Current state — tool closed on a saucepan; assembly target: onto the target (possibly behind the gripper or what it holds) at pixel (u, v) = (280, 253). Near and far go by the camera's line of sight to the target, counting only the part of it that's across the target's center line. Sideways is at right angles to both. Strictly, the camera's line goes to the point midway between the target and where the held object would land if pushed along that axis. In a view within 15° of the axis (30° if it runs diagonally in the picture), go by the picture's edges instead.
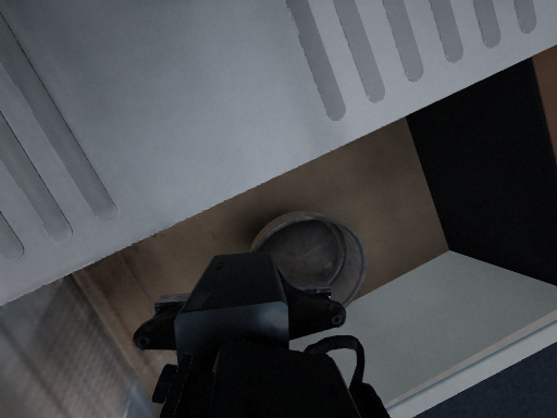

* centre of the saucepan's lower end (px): (298, 257)
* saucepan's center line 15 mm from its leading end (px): (303, 266)
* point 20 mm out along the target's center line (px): (282, 261)
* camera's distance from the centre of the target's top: 20.1 cm

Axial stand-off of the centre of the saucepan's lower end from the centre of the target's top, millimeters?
Unclear from this far: about 2 to 23 mm. A closer look would settle it.
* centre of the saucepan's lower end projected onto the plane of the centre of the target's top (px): (295, 252)

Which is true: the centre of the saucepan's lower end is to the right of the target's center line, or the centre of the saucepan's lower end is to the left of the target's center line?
right

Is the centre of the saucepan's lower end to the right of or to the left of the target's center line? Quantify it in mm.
14.3 mm right

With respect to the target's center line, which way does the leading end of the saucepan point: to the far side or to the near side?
near side

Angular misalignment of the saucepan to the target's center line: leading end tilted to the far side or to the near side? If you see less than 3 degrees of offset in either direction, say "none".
near side
